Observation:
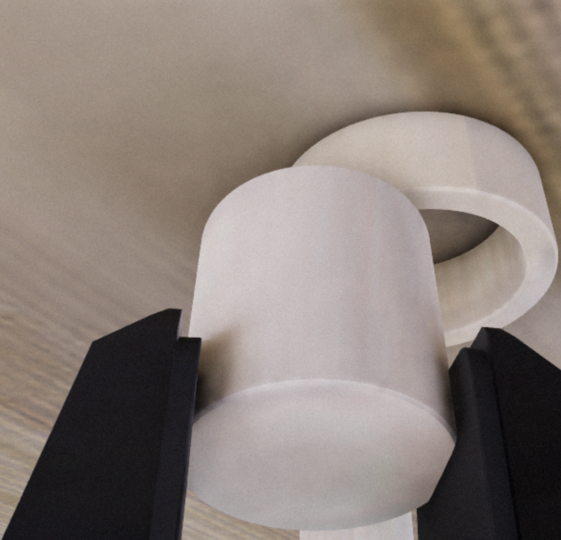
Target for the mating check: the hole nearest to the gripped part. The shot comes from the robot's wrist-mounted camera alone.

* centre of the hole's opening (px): x=415, y=283
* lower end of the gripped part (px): x=315, y=253
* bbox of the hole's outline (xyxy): [305, 212, 527, 339]
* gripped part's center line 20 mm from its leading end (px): x=316, y=380
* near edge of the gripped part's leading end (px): x=303, y=164
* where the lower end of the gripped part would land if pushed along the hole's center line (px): x=314, y=218
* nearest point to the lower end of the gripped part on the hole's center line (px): x=419, y=316
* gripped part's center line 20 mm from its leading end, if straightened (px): x=318, y=393
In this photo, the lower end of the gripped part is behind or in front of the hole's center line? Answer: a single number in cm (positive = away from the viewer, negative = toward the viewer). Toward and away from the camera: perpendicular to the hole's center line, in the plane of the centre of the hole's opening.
-1.7
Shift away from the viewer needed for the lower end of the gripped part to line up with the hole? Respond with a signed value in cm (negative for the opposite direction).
1.7
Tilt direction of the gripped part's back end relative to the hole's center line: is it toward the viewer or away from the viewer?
toward
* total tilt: 8 degrees
